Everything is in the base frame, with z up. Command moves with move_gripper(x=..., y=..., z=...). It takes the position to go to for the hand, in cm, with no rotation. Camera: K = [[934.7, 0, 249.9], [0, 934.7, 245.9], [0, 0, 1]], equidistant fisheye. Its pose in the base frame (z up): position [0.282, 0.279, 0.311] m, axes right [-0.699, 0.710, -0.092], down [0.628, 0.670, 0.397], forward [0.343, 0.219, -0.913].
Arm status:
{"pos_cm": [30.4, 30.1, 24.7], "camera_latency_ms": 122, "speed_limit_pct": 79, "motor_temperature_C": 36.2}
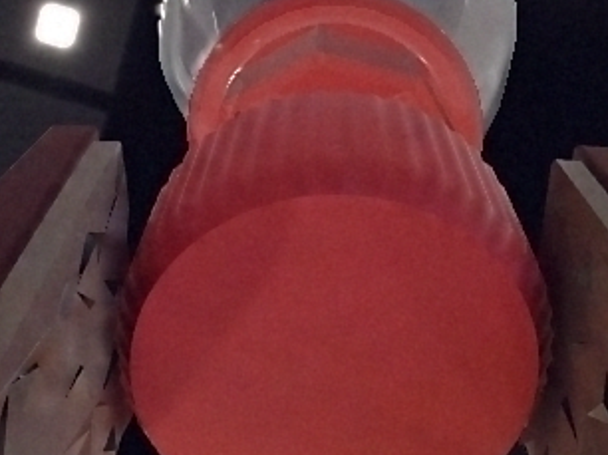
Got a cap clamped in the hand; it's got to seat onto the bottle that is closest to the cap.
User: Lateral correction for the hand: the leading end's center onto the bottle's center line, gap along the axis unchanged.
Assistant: move_gripper(x=30.2, y=29.9, z=24.7)
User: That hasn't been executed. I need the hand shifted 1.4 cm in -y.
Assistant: move_gripper(x=30.4, y=28.7, z=24.7)
